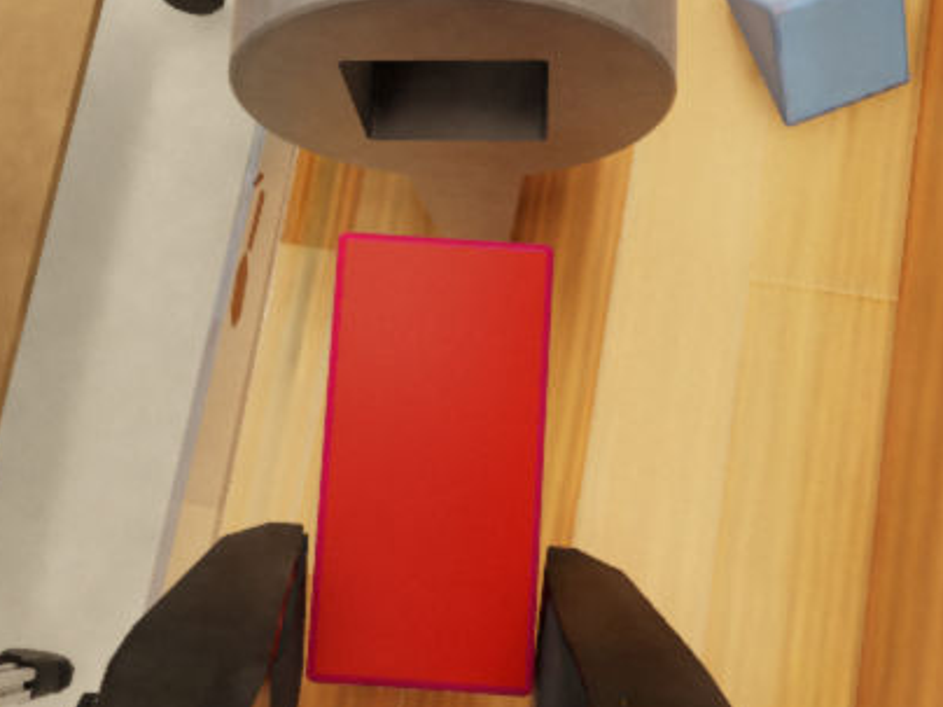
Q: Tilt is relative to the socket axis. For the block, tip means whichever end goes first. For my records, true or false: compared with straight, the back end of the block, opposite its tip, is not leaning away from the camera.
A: False

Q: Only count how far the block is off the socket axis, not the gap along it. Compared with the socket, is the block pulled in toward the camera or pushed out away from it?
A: Pulled in

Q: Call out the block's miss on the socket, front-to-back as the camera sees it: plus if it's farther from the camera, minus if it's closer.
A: -2.7 mm

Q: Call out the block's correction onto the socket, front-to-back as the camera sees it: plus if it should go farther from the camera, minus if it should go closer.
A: +2.7 mm
